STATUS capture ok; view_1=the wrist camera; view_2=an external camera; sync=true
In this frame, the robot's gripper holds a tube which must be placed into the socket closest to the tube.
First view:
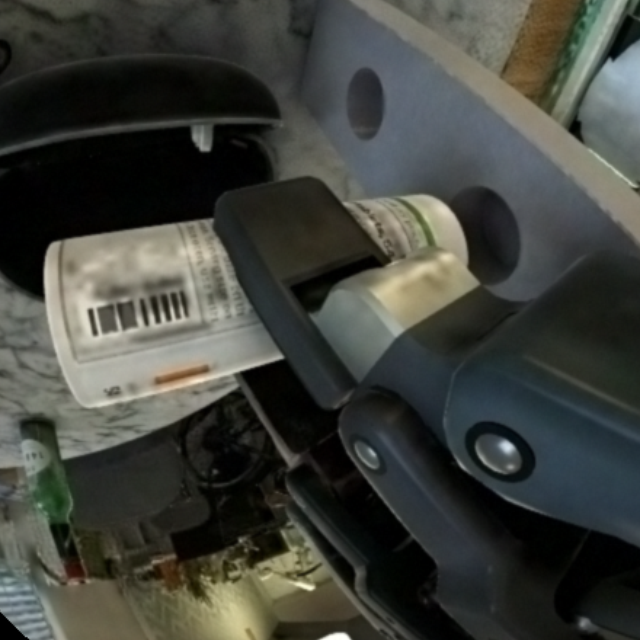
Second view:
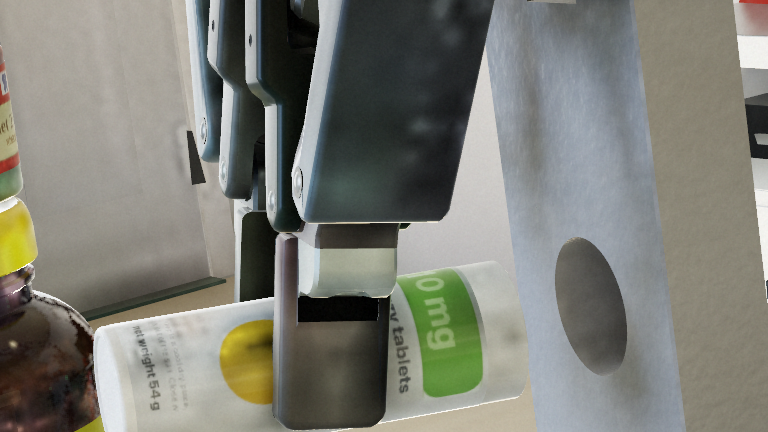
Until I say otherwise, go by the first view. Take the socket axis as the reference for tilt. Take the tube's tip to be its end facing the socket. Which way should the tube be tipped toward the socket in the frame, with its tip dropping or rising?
rising

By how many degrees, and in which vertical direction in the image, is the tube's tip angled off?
2° down

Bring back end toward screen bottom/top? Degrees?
Toward screen bottom, 2°

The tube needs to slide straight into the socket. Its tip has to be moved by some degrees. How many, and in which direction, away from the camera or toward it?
7 degrees, toward the camera.

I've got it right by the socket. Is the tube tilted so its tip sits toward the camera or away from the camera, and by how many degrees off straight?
Tip away from the camera, 7°

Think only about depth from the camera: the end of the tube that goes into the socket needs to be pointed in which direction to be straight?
Toward the camera
